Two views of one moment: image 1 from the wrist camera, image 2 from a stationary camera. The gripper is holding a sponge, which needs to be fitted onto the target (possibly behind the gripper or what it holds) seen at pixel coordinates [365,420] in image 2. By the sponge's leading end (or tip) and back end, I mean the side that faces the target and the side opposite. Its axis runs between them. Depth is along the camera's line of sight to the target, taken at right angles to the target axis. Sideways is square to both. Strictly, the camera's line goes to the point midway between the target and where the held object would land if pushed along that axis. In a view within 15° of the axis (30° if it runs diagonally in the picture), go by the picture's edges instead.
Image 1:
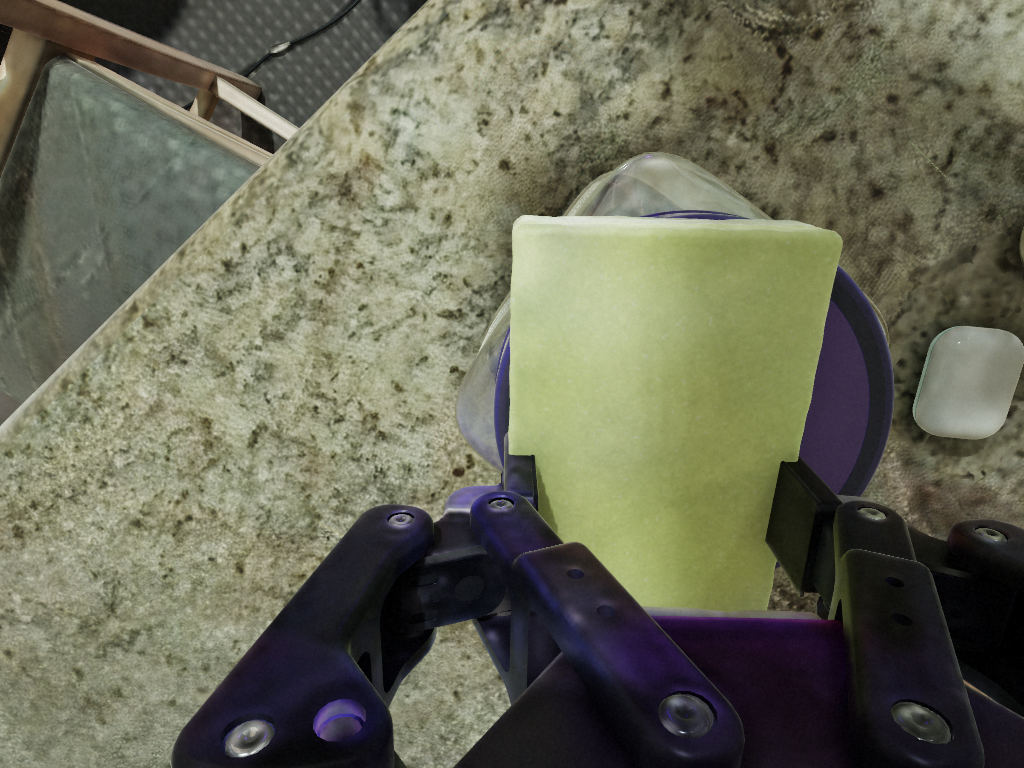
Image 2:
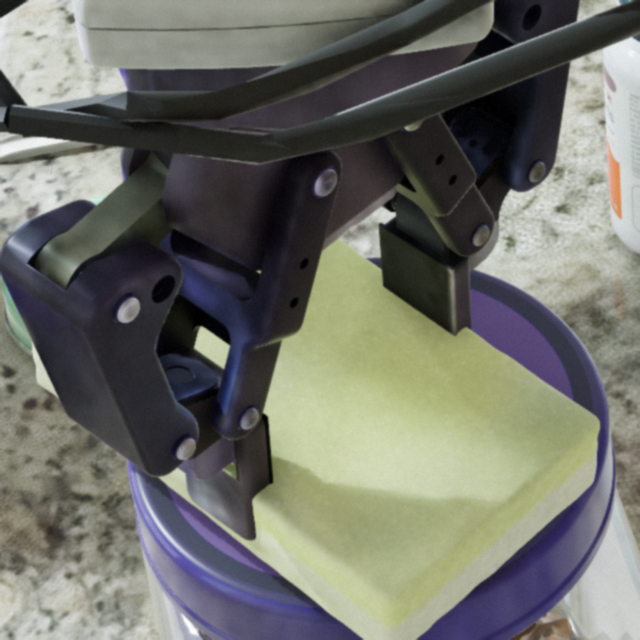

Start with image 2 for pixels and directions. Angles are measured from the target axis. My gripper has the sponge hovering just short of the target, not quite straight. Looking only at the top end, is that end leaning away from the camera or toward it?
Toward the camera.
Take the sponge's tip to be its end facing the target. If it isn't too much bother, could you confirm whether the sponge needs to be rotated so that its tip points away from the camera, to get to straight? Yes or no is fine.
No
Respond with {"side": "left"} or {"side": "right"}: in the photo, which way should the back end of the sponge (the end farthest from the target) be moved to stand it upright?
{"side": "left"}
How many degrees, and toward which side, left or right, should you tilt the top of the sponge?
4.9 degrees, left
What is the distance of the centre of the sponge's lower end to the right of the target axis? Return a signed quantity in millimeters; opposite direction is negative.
-13
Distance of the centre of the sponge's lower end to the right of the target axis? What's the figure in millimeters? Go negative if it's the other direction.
-13
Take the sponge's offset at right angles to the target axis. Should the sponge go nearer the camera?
No
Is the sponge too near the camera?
Yes
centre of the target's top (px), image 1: (691,420)
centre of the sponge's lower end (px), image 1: (637,436)
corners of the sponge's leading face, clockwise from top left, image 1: (512,213), (805,218), (734,611), (507,605)
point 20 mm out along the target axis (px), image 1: (709,446)
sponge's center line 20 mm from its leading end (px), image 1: (651,473)
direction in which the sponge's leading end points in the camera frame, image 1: [0.02, -0.37, 0.93]
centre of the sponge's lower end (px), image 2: (310,429)
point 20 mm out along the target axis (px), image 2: (356,362)
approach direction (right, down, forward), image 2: [0.11, 0.70, 0.71]
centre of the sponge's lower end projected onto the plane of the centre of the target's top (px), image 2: (316,465)
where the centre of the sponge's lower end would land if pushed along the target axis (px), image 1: (631,421)
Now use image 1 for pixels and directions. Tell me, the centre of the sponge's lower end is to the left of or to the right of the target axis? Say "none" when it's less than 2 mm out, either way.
left
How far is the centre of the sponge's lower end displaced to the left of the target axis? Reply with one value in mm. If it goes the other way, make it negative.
15
